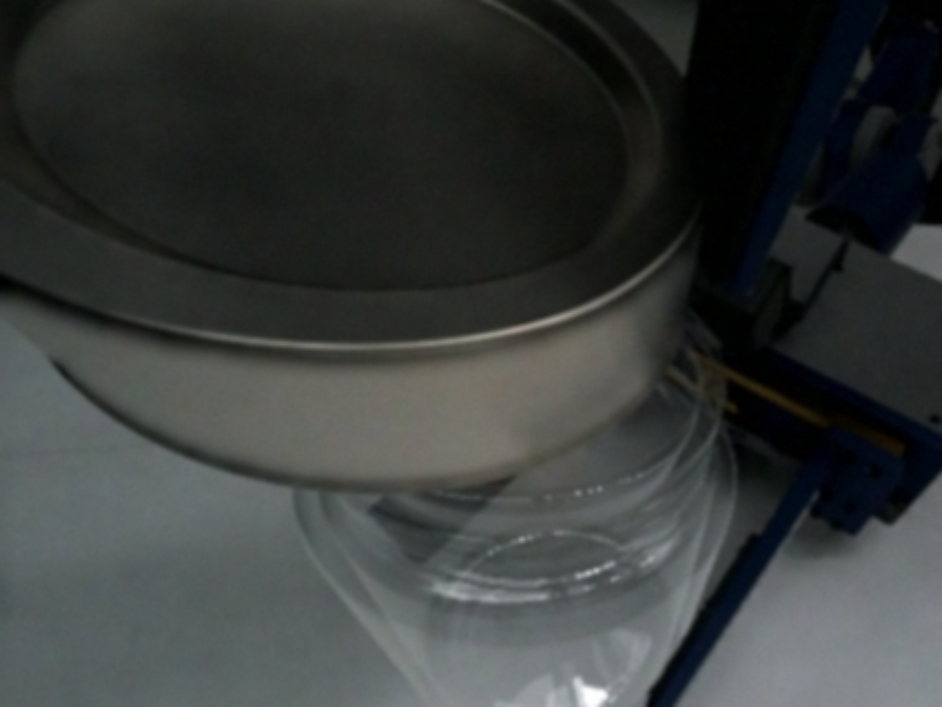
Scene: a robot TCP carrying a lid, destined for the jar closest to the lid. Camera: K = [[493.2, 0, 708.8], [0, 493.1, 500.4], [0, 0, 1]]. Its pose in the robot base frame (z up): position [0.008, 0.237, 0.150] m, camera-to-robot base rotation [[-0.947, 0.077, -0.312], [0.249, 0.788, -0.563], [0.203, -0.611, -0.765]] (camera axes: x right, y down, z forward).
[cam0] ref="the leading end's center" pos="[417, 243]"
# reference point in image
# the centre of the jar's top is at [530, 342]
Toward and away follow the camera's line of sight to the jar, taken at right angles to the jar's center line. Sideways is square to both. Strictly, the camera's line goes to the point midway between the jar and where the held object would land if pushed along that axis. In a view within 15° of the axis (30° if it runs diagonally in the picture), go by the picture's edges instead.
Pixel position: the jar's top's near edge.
[570, 501]
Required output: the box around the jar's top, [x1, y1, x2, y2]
[274, 239, 728, 501]
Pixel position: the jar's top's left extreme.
[276, 351]
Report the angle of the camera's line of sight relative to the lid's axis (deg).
49
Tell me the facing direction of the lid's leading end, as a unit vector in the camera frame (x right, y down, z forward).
[-0.27, 0.40, 0.88]
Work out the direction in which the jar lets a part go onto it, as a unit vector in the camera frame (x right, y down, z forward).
[-0.20, 0.61, 0.77]
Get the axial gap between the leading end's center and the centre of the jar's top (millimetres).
10.2
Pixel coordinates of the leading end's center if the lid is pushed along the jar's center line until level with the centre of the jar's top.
[434, 312]
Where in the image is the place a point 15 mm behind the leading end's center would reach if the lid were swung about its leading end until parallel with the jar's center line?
[382, 103]
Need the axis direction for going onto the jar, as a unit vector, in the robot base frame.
[0.00, 0.00, -1.00]
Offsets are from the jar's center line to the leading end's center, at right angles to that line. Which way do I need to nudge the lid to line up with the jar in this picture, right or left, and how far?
Right, 12.4 mm
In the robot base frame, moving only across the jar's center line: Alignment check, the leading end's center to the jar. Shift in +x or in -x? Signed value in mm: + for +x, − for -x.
-13.1
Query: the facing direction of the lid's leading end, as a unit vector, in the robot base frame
[0.01, -0.25, -0.97]
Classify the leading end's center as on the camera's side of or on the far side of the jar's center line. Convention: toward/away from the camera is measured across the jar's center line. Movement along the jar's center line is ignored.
Far side
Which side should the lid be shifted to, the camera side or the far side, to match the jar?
The camera side, 7.9 mm.
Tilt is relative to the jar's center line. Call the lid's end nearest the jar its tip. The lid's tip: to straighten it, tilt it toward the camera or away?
Toward, by 14°.
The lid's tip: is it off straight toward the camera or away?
Away, by 14°.
